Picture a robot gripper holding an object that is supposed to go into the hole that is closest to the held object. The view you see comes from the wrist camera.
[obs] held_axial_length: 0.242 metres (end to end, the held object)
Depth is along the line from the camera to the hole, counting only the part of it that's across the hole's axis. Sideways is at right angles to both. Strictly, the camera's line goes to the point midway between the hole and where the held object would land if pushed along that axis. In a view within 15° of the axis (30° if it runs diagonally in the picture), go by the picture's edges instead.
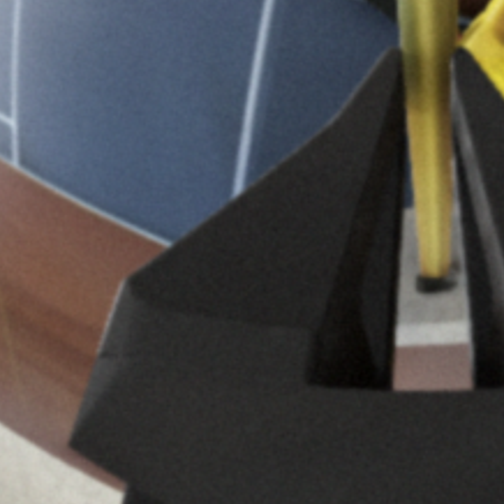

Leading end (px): (435, 271)
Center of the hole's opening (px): (436, 281)
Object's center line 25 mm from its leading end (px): (434, 248)
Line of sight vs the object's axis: 18°
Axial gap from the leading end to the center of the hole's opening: 2 mm
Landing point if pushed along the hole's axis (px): (436, 273)

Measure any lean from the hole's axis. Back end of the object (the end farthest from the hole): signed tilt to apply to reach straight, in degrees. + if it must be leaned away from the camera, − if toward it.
15°

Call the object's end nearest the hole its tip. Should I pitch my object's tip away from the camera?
No.

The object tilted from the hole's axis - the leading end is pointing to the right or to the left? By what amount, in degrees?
7° left

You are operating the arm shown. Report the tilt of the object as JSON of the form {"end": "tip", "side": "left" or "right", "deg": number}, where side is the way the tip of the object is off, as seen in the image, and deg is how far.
{"end": "tip", "side": "left", "deg": 7}

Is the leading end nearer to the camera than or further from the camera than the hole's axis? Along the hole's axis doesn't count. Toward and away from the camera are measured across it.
Further

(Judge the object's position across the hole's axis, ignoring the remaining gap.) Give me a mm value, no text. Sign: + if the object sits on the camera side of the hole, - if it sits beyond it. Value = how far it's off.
-3
